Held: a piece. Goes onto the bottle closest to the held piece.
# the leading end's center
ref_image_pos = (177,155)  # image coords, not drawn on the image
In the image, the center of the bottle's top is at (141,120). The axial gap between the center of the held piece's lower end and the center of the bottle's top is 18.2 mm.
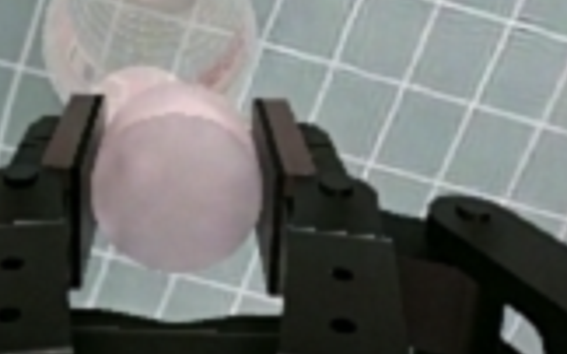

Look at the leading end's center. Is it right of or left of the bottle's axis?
Right

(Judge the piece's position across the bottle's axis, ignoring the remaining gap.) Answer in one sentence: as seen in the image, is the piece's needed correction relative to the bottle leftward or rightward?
Its needed correction is leftward.

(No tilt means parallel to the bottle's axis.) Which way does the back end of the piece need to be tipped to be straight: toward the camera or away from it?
The back end needs to be tipped away from the camera.

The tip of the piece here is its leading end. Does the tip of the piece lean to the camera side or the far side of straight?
It leans to the far side, by 6°.

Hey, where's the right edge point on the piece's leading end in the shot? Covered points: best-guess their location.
(253,159)

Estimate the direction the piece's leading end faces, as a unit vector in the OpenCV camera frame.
[0.02, -0.17, 0.99]

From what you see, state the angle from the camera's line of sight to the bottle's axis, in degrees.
23°

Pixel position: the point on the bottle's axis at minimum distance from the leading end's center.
(138,155)

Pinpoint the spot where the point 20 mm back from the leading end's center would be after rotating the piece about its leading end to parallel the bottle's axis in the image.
(177,204)

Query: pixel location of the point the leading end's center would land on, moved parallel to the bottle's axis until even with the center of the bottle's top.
(177,119)
